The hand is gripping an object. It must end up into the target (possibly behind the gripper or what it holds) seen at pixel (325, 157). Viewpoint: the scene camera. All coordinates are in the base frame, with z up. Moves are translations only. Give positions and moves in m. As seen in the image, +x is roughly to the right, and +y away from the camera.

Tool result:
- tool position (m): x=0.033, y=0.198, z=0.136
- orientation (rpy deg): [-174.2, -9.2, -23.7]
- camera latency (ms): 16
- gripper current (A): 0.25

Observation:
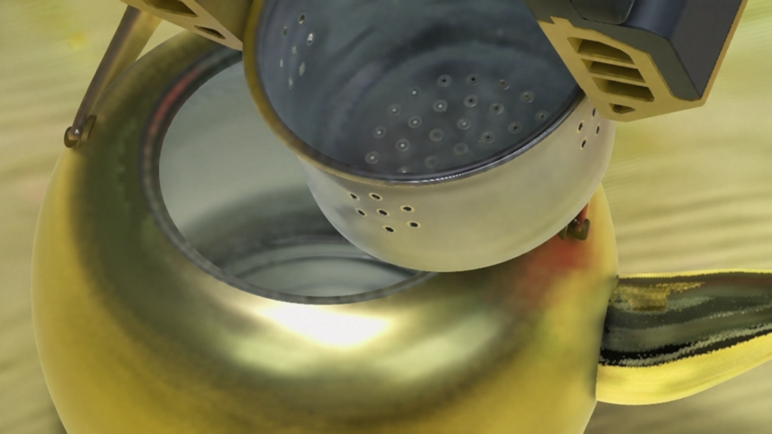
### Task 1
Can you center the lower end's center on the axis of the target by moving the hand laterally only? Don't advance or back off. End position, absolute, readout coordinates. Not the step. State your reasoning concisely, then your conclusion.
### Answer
Now at x=0.033, y=0.198, z=0.136
Move by x=-0.029, y=0.011, z=0.000
x: 0.033 - 0.029 = 0.004
y: 0.198 + 0.011 = 0.209
z: 0.136 + 0.000 = 0.136
Answer: x=0.004, y=0.209, z=0.136

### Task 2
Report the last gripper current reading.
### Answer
0.25 A

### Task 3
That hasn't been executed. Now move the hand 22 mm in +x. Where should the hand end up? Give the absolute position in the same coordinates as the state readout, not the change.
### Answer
x=0.055, y=0.198, z=0.136
